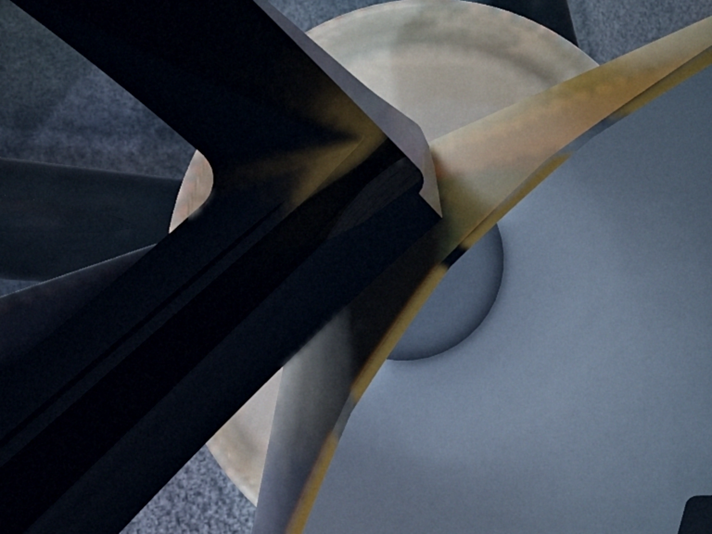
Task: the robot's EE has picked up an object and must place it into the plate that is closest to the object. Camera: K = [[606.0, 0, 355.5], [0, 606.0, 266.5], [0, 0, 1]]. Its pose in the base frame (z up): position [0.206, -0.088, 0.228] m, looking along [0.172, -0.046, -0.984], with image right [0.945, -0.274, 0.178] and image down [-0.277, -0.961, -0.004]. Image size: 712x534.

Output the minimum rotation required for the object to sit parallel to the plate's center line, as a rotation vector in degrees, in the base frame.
[-5, 8, 0]
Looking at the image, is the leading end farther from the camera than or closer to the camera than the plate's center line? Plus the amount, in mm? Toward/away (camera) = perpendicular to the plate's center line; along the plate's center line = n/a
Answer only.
20.6 mm closer
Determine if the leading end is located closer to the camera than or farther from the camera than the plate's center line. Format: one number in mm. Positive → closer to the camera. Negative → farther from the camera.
20.6
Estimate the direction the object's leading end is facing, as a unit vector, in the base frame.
[0.14, 0.09, -0.99]
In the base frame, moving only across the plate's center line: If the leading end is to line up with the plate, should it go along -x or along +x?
+x
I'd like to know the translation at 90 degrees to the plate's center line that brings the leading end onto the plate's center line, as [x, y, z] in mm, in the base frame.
[17.3, -13.3, 0.0]
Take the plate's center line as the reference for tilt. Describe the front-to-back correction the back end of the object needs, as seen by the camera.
Leaning away from the camera
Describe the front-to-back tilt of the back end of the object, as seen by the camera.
Leaning toward the camera
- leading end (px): [405, 263]
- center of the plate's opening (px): [451, 286]
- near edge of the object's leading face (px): [305, 258]
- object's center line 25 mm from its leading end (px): [418, 273]
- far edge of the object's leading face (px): [503, 268]
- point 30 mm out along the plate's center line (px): [483, 289]
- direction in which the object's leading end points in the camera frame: [-0.06, -0.12, 0.99]
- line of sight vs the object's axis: 11 degrees
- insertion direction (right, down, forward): [-0.18, 0.00, 0.98]
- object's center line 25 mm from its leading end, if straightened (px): [428, 262]
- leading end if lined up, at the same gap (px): [465, 287]
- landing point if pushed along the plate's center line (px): [395, 264]
